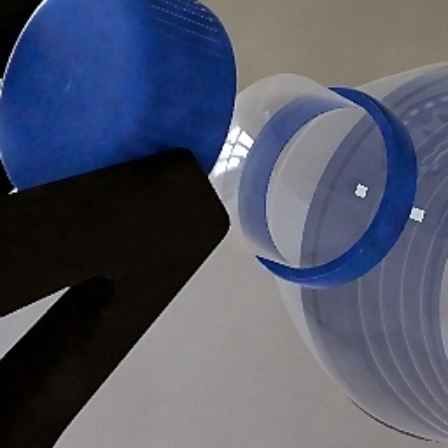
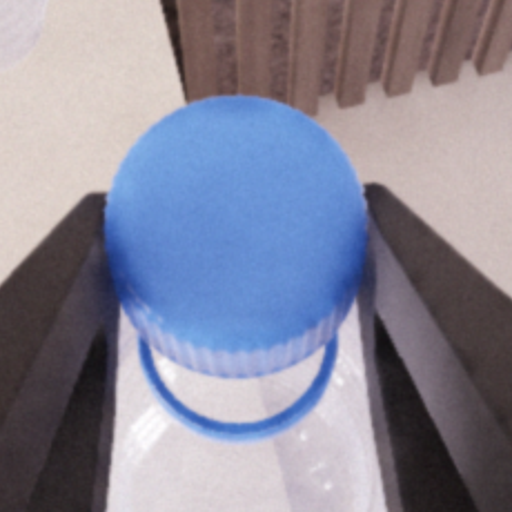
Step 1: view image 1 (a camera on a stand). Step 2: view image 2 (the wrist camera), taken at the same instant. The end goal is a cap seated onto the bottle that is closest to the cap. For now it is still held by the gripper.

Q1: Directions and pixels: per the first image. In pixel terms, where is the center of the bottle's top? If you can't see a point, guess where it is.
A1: (266, 161)
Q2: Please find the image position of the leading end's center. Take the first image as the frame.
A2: (150, 112)
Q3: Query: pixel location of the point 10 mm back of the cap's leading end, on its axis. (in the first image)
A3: (85, 90)
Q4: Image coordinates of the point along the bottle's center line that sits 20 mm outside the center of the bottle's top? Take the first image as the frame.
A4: (165, 117)
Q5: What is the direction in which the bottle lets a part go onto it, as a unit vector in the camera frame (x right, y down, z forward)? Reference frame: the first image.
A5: [0.63, 0.29, 0.72]
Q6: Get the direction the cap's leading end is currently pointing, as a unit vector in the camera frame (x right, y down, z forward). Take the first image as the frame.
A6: [0.67, 0.24, 0.70]
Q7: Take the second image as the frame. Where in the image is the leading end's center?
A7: (236, 247)
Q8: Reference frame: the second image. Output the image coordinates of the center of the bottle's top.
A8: (237, 306)
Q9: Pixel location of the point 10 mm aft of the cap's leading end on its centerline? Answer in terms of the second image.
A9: (235, 220)
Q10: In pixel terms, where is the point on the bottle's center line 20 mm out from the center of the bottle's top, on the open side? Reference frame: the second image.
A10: (235, 254)
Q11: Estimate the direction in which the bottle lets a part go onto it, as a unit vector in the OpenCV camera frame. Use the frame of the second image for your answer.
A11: [0.01, 0.57, 0.82]
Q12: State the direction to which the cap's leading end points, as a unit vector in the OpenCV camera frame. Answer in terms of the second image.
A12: [0.01, 0.51, 0.86]
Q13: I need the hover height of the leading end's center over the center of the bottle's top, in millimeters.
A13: 22.6 mm
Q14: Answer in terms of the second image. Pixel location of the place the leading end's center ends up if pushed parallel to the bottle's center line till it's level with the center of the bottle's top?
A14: (238, 307)
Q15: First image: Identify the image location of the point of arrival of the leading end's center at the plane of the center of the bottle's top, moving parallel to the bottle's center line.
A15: (266, 162)
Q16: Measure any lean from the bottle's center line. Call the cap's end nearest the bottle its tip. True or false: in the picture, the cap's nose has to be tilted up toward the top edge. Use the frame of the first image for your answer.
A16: False
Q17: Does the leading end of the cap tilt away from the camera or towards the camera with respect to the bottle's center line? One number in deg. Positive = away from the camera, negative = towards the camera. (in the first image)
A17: -2
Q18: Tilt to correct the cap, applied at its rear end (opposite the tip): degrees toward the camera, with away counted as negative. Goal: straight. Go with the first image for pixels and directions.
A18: 2°
